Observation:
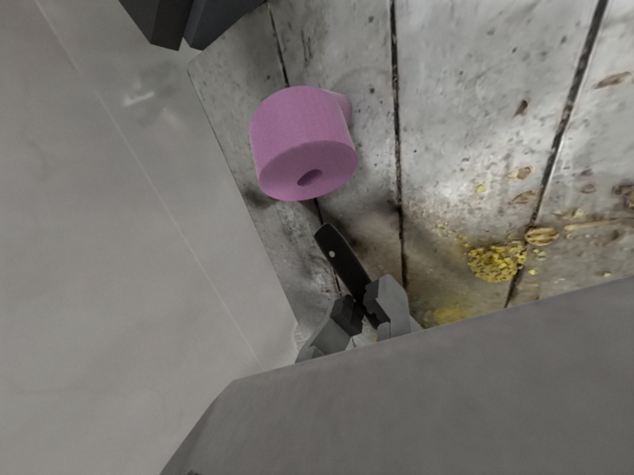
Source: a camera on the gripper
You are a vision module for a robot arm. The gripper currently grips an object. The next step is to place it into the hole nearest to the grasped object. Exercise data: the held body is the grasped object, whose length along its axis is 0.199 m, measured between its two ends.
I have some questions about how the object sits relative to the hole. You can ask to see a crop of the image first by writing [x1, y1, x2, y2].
[230, 120, 420, 310]
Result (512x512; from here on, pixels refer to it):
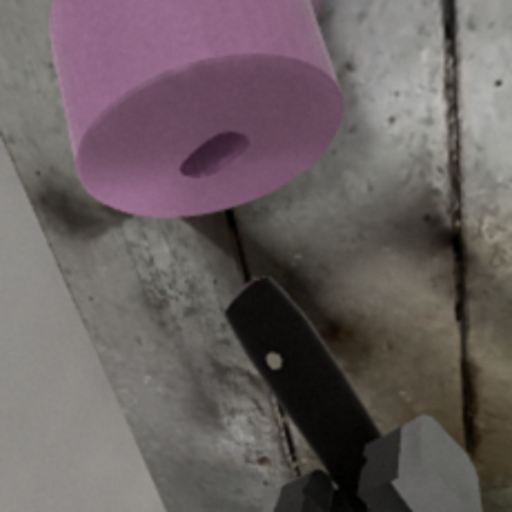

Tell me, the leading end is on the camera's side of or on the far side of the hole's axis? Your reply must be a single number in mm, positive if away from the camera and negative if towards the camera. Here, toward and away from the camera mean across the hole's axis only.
1

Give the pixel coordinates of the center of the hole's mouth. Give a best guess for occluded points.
(214, 156)

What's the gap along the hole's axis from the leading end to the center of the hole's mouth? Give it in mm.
37 mm

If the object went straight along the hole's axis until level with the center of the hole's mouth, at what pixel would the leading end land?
(209, 158)

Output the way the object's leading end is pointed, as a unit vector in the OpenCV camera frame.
[-0.53, -0.83, 0.19]

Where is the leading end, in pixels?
(244, 288)

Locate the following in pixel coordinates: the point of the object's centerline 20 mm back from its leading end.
(287, 356)

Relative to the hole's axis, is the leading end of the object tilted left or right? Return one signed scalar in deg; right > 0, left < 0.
-17

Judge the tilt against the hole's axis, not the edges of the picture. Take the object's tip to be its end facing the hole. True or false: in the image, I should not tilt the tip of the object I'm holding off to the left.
True
